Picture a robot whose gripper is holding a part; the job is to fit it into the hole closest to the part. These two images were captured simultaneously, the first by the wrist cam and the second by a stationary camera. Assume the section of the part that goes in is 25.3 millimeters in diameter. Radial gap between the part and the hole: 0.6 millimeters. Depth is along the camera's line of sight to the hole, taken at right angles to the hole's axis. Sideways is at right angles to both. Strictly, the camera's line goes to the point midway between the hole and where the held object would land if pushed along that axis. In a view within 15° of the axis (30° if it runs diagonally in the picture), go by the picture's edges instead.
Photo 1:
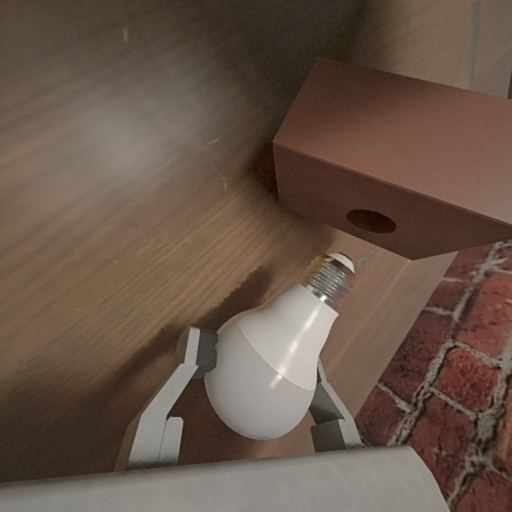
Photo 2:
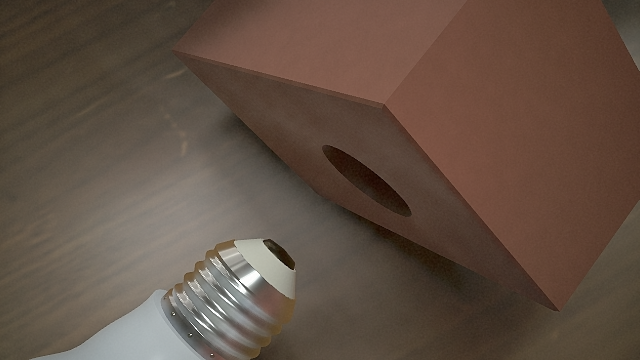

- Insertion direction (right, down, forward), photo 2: [0.62, -0.77, 0.16]
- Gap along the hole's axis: 24.3 mm
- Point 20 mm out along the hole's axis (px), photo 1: (354, 253)
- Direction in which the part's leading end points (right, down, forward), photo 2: [0.69, -0.72, -0.01]

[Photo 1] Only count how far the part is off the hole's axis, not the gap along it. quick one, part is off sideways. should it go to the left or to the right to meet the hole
to the right

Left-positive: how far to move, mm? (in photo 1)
-3.5 mm
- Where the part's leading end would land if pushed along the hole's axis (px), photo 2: (348, 168)
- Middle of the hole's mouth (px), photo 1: (369, 221)
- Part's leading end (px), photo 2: (284, 249)
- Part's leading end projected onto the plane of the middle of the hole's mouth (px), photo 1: (364, 217)
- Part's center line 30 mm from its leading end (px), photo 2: (195, 342)
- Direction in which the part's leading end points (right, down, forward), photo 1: [0.62, -0.79, -0.01]
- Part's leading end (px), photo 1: (345, 255)
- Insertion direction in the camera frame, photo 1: [0.46, -0.89, 0.06]

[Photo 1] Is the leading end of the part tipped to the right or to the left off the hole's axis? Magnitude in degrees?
Right, 11°

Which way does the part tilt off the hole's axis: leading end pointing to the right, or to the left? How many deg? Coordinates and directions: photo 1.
Right, 11°

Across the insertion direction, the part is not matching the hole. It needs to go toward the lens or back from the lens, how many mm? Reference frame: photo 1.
Back from the lens, 4.0 mm.

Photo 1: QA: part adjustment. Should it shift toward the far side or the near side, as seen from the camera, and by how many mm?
Far side, 4.0 mm
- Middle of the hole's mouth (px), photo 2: (366, 181)
